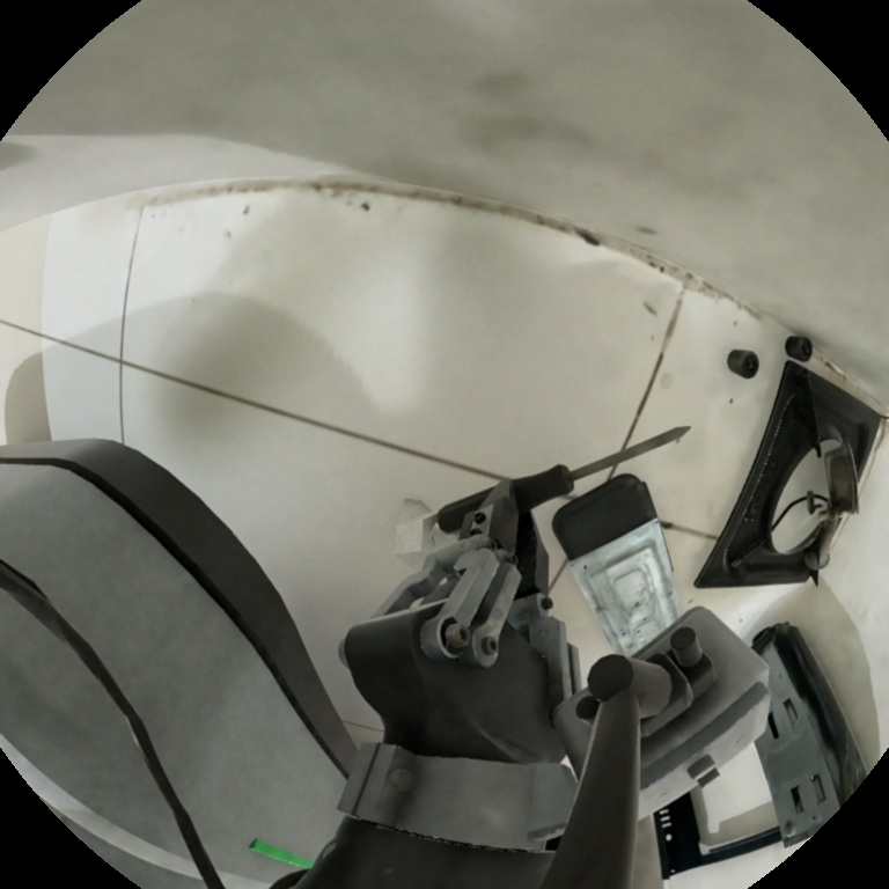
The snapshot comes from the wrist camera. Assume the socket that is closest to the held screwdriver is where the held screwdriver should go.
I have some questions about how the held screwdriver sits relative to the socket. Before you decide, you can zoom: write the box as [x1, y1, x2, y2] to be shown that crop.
[390, 430, 560, 600]
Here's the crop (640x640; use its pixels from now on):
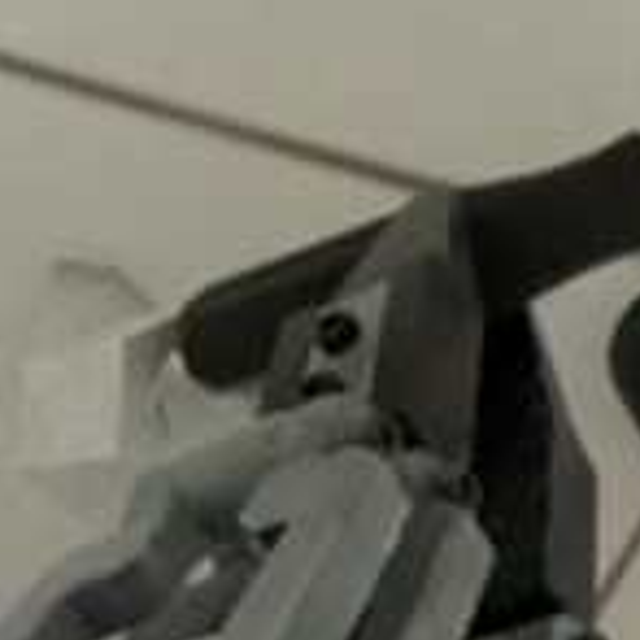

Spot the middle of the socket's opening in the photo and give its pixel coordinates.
[200, 411]

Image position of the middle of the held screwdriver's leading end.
[205, 347]

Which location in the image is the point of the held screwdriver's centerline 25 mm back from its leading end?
[331, 305]

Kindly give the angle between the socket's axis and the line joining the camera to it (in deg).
39.8

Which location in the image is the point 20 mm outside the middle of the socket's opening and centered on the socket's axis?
[287, 395]

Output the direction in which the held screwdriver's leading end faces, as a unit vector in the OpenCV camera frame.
[-0.73, 0.37, 0.58]

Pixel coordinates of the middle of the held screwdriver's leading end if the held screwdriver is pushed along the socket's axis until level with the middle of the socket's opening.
[195, 349]

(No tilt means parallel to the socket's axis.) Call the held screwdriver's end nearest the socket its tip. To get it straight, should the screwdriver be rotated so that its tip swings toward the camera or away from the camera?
Away from the camera

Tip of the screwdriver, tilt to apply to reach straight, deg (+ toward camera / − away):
-9.3°

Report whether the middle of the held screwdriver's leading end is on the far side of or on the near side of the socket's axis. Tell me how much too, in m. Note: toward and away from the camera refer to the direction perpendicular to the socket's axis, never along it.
0.002 m to the far side

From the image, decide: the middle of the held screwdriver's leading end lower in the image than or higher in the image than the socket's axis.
Higher

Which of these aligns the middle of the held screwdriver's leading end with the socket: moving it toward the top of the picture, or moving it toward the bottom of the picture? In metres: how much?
0.010 m down

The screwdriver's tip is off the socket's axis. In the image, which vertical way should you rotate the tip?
Up
